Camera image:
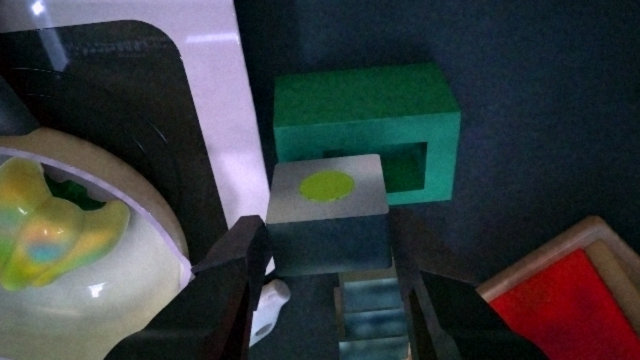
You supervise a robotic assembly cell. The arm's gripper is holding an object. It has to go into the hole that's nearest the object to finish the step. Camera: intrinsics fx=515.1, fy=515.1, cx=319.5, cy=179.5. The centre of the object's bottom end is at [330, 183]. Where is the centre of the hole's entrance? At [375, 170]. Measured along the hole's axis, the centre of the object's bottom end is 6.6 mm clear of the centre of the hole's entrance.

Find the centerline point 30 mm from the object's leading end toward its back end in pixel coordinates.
[330, 232]
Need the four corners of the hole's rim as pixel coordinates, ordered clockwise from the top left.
[322, 150], [427, 140], [424, 190], [326, 198]
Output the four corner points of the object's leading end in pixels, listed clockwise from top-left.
[275, 163], [379, 153], [382, 202], [284, 211]
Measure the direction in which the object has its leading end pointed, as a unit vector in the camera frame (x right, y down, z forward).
[0.02, -0.52, 0.85]
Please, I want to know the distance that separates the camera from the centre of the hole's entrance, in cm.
19.8 cm
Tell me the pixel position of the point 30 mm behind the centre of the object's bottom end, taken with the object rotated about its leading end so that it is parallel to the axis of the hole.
[336, 240]
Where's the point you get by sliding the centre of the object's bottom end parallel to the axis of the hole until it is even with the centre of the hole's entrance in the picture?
[328, 172]
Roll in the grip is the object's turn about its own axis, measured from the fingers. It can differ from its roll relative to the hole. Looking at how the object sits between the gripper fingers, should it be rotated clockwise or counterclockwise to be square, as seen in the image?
Clockwise
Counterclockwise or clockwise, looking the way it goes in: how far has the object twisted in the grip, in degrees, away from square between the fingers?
counterclockwise, 6 degrees
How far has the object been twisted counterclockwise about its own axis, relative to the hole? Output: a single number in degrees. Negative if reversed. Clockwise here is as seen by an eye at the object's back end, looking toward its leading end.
+3
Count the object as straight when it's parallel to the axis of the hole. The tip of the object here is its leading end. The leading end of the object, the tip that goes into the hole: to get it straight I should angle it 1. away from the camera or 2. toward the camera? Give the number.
2
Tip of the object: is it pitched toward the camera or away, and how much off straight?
Away, 7°
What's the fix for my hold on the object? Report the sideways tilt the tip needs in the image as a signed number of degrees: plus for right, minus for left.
-3°
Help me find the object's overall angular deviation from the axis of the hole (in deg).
7°
